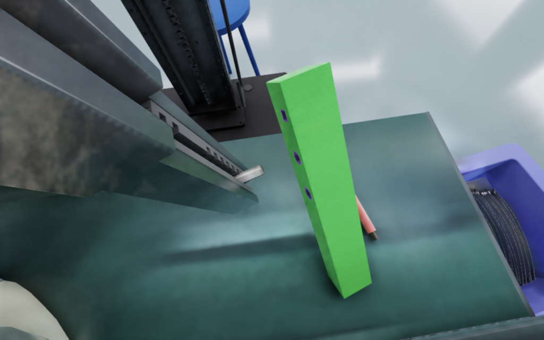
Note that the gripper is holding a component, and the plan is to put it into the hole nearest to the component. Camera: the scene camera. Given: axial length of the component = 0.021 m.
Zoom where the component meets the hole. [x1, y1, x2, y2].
[220, 100, 320, 200]
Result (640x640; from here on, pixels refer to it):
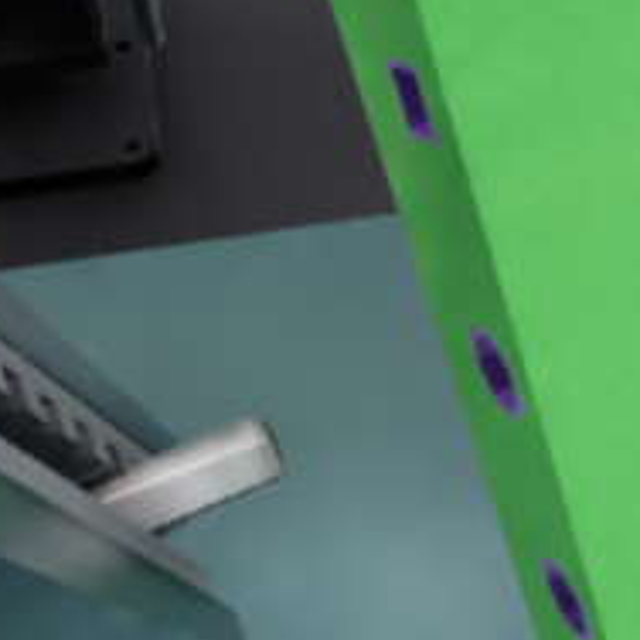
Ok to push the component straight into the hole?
Not yet. Swing the component's rear end 11 degrees towards the camera, pivoting on its leading end. Move the component 2 mm down in the image and 3 mm towards the camera. Then push it straight in.
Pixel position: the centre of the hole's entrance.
(495, 373)
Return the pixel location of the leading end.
(274, 444)
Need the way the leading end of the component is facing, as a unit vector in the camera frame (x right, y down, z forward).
[0.92, -0.39, -0.06]
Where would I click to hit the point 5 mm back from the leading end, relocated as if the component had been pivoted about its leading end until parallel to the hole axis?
(197, 479)
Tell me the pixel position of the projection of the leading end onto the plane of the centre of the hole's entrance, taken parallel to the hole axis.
(472, 355)
